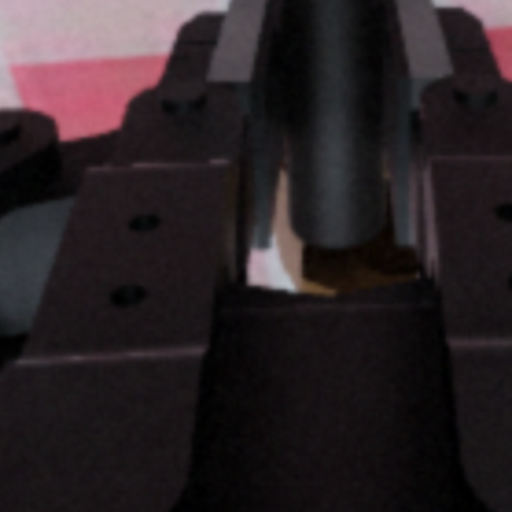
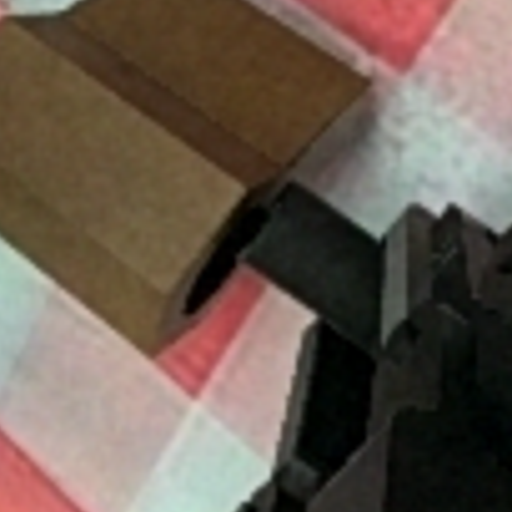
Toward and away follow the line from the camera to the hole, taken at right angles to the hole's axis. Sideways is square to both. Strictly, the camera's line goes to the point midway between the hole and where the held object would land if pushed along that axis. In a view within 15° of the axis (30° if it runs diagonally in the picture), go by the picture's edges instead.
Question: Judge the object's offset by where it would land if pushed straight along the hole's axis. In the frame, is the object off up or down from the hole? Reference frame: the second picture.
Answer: up
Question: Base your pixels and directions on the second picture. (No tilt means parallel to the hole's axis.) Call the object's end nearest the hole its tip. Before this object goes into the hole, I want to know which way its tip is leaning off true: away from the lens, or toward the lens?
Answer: Toward the lens
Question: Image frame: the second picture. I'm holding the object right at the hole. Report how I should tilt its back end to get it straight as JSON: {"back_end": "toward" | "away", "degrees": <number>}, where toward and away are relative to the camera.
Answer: {"back_end": "toward", "degrees": 16}
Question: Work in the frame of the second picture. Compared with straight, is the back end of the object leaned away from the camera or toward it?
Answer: Away from the camera
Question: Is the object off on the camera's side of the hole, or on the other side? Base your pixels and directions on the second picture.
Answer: the camera's side
